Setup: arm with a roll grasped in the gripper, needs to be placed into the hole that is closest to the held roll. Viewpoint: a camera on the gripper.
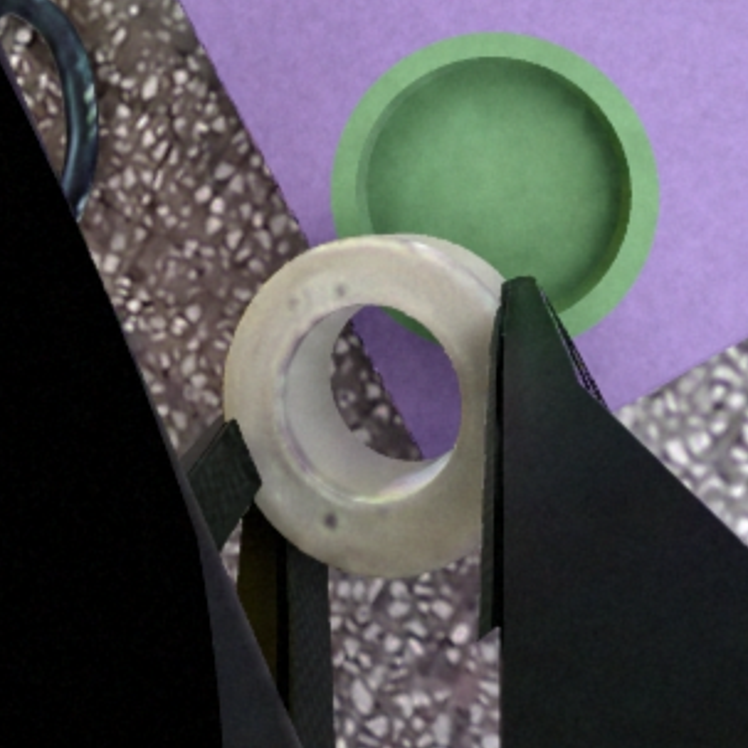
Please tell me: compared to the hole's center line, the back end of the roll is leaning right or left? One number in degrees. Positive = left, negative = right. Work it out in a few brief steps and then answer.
Leading end at (406, 375)
10 mm back along its center line: (386, 389)
If it were straight, that would be at (398, 394)
The difference has a component of 11.6 px left
At about 7.19 px/mm, that's 11.6 / 7.19 = 1.6 mm
Its back end leans asin(1.6 / 10) = 9° that way, so its leading end points right
So: 9

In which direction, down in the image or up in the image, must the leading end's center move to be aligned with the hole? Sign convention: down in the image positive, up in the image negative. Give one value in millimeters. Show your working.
Leading end at (406, 375), hole at (490, 189)
Gap along the axis ≈ 9.3 mm
Pushed straight in, it lands at (412, 360)
Its miss has a component of 172.2 px down in the image
Scale that way ≈ 6.3 px/mm
Offset = 172.2 / 6.3 = 27.3 mm
So: -27.3

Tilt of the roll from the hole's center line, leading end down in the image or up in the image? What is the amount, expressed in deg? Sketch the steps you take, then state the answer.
Leading end at (406, 375)
10 mm back along its center line: (386, 389)
If it were straight, that would be at (398, 394)
The difference has a component of 4.8 px up in the image
At about 7.59 px/mm, that's 4.8 / 7.59 = 0.6 mm
Its back end leans asin(0.6 / 10) = 3° that way, so its leading end points down in the image
So: 3 deg down

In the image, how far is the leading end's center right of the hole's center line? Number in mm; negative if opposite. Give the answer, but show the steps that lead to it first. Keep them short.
Leading end at (406, 375), hole at (490, 189)
Gap along the axis ≈ 9.3 mm
Pushed straight in, it lands at (412, 360)
Its miss has a component of 79.3 px left
Scale that way ≈ 6.14 px/mm
Offset = 79.3 / 6.14 = 12.9 mm
So: -12.9
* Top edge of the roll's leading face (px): (408, 231)
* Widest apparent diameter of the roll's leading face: 295 px
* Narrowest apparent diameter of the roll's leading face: 267 px
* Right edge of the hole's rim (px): (631, 190)
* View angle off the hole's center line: 2 deg
